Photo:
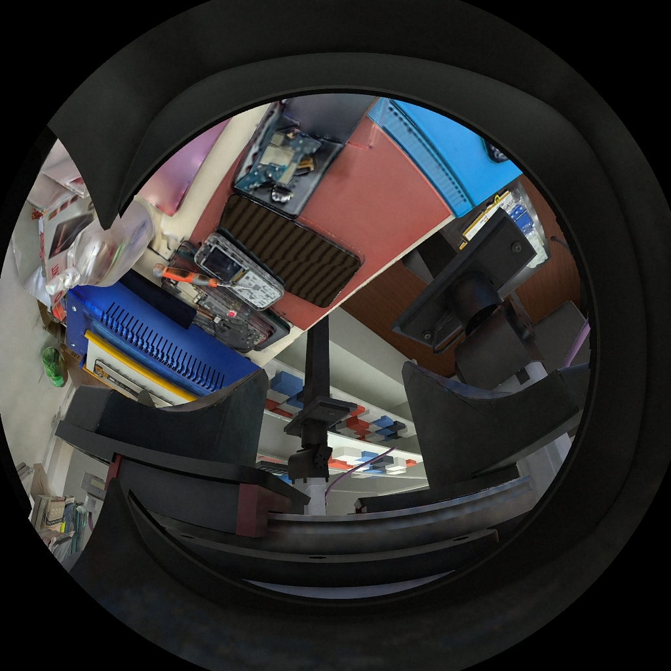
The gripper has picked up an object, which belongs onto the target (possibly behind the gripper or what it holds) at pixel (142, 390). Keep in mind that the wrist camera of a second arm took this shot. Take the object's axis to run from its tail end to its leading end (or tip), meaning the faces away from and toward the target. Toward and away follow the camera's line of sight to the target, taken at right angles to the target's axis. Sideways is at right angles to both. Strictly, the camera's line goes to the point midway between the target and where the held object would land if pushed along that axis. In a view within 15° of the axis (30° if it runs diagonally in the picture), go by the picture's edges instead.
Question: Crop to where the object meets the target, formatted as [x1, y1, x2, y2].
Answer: [60, 280, 270, 490]
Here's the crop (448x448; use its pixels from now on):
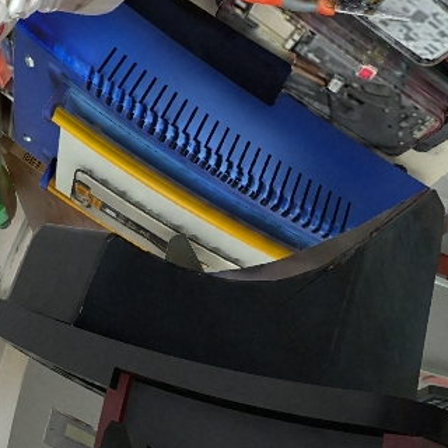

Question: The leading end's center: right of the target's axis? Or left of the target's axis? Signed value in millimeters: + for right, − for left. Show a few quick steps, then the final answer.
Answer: Leading end at (163, 240), target at (175, 236)
Gap along the axis ≈ 3.0 mm
Pushed straight on, it lands at (164, 237)
Its miss has a component of 9.9 px left
Scale that way ≈ 1.32 px/mm
Offset = 9.9 / 1.32 = 7.5 mm
Answer: -7.5

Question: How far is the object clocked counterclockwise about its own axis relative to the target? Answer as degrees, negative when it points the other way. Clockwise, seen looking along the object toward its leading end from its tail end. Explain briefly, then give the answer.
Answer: Across its leading end, its midline runs from (72, 182) to (253, 289)
Matched to the target, that would run from (72, 183) to (254, 288)
So it's rolled about 1° clockwise
Answer: -1

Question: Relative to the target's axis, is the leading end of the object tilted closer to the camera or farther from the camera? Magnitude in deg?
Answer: 1° closer

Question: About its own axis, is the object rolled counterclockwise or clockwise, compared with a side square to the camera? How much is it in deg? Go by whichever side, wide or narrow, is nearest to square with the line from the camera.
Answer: 7° clockwise

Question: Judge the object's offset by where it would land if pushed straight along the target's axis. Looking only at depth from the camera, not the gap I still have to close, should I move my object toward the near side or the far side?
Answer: Toward the near side.

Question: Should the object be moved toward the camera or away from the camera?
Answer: toward the camera

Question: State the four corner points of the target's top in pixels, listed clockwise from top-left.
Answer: (58, 121), (328, 282), (268, 308), (51, 186)

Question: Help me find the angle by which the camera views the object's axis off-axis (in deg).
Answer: 72

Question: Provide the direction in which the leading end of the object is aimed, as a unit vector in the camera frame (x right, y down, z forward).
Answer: [-0.02, -0.74, 0.67]
